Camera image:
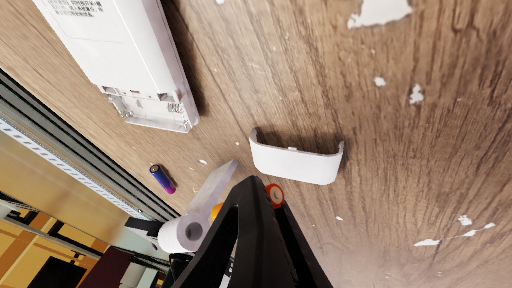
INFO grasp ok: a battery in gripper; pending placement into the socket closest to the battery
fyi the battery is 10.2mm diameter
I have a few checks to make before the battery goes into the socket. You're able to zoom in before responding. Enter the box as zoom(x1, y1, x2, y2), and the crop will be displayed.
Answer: zoom(150, 180, 250, 280)
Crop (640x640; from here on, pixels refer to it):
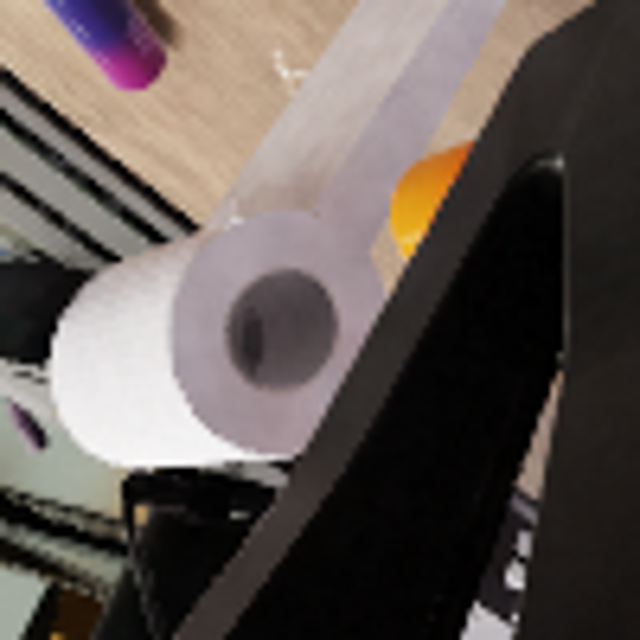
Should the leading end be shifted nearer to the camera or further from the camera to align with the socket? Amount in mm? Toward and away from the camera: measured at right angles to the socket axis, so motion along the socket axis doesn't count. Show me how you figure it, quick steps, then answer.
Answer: Leading end at x=439, y=218, socket at x=284, y=329
Gap along the axis ≈ 32.4 mm
Pushed straight in, it lands at x=285, y=263
Its miss has a component of 12.0 px further from the camera
Scale that way ≈ 9.93 px/mm
Offset = 12.0 / 9.93 = 1.2 mm
Answer: nearer, 1.2 mm
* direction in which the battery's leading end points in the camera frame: [-0.65, 0.37, 0.66]
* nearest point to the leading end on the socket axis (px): x=440, y=295
